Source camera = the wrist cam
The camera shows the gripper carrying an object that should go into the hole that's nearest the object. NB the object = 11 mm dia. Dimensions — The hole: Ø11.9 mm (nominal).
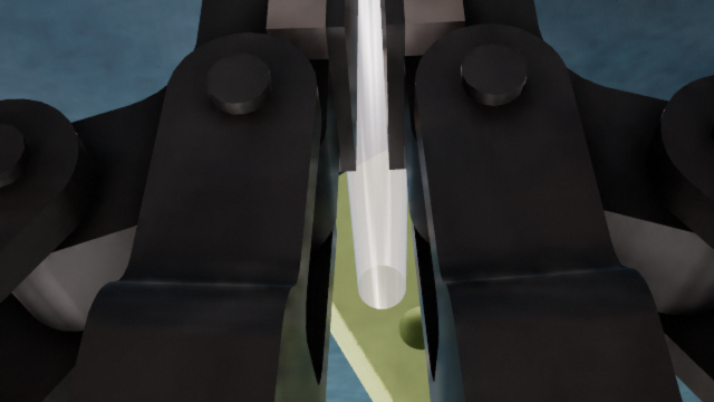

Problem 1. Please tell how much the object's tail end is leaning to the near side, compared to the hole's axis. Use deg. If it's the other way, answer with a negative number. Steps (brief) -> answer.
If it were straight, the object would be seen about 26° from end-on
It's seen about 26° from end-on
Its tail end leans 26 - 26 = 0°
Final answer: 0

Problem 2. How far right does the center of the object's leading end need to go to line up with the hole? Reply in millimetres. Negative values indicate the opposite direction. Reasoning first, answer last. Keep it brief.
Leading end at (381, 286), hole at (422, 327)
Gap along the axis ≈ 26.7 mm
Pushed straight in, it lands at (389, 332)
Its miss has a component of 32.7 px left
Scale that way ≈ 3.9 px/mm
Offset = 32.7 / 3.9 = 8.4 mm
Final answer: 8.4

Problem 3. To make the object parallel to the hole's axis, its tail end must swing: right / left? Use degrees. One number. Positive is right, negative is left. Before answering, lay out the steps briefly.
Leading end at (381, 286)
50 mm back along its center line: (377, 165)
If it were straight, that would be at (361, 165)
The difference has a component of 15.5 px right
At about 5.57 px/mm, that's 15.5 / 5.57 = 2.8 mm
Its tail end leans asin(2.8 / 50) = 3° that way, so its leading end points left
Final answer: -3

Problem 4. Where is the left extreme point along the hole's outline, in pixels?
(398, 330)

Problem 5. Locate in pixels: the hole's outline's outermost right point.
(445, 324)

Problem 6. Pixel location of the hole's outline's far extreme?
(419, 306)

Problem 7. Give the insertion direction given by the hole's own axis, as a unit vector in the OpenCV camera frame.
[0.10, 0.52, 0.85]

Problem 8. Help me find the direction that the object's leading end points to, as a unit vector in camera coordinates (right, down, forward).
[0.04, 0.52, 0.85]
